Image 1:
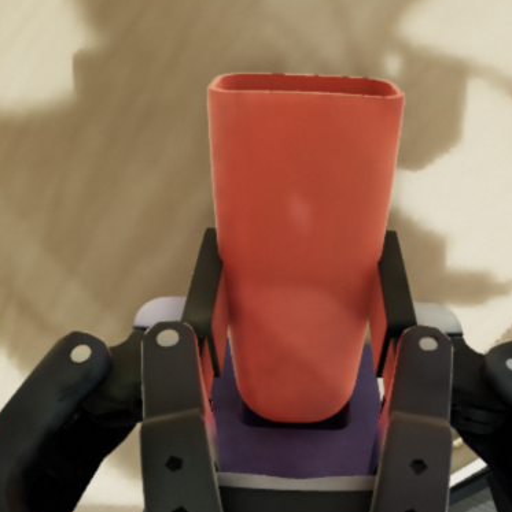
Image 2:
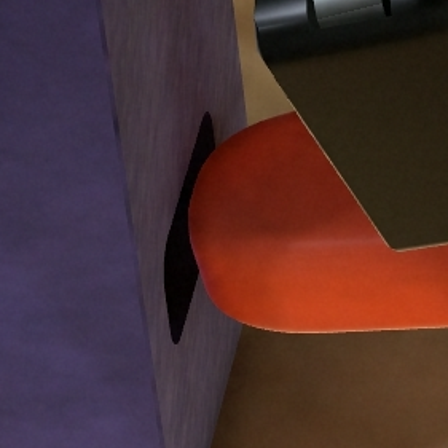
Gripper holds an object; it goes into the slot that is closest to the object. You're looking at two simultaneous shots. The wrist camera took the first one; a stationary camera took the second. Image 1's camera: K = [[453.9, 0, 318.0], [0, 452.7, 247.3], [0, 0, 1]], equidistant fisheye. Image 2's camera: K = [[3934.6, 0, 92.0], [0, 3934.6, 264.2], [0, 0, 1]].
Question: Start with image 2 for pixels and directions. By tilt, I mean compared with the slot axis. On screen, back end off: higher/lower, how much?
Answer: Higher, 6°
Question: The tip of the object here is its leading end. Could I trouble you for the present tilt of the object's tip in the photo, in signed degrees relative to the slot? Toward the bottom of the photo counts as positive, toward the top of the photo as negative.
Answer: +6°
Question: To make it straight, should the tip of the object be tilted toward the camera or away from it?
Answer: The tip should be tilted 5° toward the camera.
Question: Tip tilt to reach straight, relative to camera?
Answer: 5° toward the camera.
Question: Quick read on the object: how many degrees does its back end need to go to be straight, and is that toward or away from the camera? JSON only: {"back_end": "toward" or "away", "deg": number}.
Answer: {"back_end": "away", "deg": 5}
